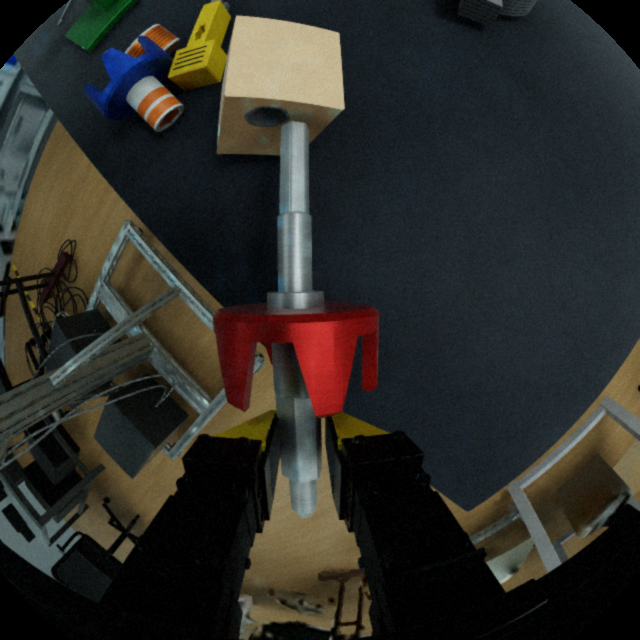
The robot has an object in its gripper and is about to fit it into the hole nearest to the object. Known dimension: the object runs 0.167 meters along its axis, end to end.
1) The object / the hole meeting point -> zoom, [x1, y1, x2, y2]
[220, 70, 400, 250]
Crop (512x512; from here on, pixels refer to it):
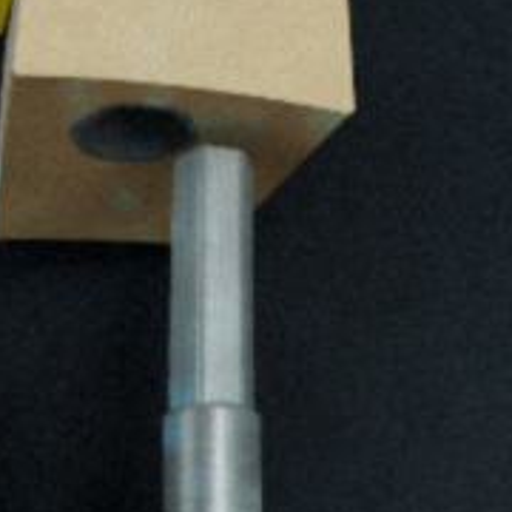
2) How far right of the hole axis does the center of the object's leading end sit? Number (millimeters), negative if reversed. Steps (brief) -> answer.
Leading end at [213, 161], hole at [134, 134]
Gap along the axis ≈ 5.0 mm
Pushed straight in, it lands at [213, 131]
Its miss has a component of 79.1 px right
Scale that way ≈ 7.32 px/mm
Offset = 79.1 / 7.32 = 10.8 mm
Answer: +10.8
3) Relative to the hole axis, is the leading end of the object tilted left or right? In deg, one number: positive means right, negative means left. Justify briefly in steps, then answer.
Leading end at [213, 161]
30 mm back along its center line: [211, 357]
If it were straight, that would be at [215, 363]
The difference has a component of 4.5 px left
At about 7.82 px/mm, that's 4.5 / 7.82 = 0.6 mm
Its tail end leans asin(0.6 / 30) = 1° that way, so its leading end points right
Answer: +1
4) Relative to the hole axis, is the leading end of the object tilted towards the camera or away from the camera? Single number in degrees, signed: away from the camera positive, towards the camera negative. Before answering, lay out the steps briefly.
If it were straight, the object would be seen about 63° from end-on
It's seen about 58° from end-on
Its tail end leans 63 - 58 = 5° towards the camera, so its leading end points away from the camera
Answer: +5
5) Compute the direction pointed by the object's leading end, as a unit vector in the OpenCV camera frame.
[-0.01, -0.99, -0.13]
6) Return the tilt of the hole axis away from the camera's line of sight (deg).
61
